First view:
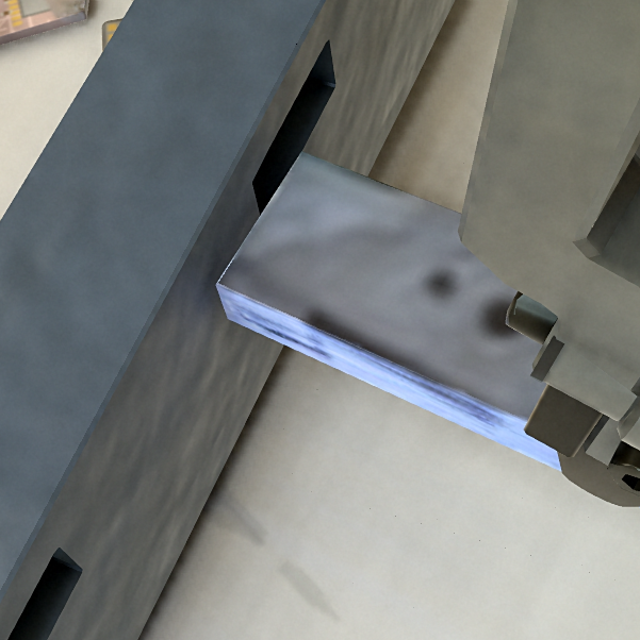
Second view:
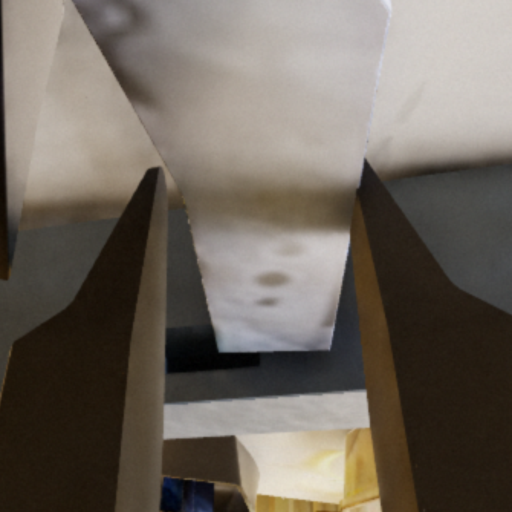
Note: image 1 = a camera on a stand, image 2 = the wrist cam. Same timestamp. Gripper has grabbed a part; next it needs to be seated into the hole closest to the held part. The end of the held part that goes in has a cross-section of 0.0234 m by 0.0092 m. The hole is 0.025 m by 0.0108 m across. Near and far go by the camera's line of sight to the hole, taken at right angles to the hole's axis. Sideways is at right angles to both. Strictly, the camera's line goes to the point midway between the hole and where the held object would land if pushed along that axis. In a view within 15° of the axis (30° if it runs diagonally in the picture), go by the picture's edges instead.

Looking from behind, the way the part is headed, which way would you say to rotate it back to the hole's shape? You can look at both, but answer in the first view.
Counterclockwise.
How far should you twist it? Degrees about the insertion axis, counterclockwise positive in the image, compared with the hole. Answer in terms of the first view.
+1.8
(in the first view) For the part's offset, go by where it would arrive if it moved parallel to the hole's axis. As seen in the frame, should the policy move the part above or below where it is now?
Above
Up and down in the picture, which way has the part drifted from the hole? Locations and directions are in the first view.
Down
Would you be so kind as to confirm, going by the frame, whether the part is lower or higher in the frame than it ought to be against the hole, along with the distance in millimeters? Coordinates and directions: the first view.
Lower, 14 mm
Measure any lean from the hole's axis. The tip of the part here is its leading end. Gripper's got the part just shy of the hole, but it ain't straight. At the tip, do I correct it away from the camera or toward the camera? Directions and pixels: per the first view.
Toward
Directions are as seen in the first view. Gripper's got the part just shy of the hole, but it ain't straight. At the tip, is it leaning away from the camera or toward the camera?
Away
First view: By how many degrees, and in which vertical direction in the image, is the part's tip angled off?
2.9° up
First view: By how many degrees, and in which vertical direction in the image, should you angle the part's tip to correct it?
2.9° down
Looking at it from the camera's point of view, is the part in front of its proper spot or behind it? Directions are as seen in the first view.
front
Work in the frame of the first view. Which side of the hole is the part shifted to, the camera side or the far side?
The camera side, 7 mm.
